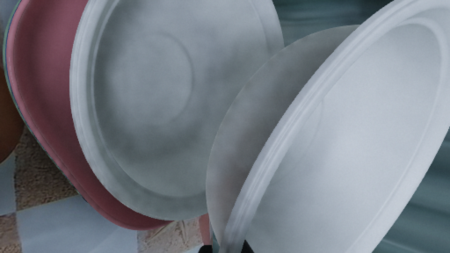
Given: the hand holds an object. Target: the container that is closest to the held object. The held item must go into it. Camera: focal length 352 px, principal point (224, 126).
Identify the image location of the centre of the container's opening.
(210, 86)
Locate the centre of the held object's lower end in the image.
(280, 133)
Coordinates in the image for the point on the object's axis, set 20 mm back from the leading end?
(316, 155)
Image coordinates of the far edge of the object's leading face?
(322, 137)
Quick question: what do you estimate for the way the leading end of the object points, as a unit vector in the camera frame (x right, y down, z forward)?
[-0.63, -0.44, 0.64]
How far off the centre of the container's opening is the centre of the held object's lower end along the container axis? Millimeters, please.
39.8 mm
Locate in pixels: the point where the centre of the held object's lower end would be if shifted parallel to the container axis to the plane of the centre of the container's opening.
(216, 120)
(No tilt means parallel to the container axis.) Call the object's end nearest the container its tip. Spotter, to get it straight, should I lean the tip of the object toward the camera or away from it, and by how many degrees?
Toward the camera, 1.7°
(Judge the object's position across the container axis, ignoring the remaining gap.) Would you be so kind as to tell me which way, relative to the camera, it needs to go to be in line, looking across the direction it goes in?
Toward the camera
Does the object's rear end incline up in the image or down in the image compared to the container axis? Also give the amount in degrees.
17.4 deg down
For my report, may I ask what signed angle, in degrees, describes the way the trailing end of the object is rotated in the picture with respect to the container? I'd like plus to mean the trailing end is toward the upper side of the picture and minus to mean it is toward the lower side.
-17.4°
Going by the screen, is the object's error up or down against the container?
The error is down on the screen.
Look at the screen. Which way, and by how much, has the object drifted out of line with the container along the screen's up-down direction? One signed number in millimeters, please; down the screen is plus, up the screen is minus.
+16.3 mm
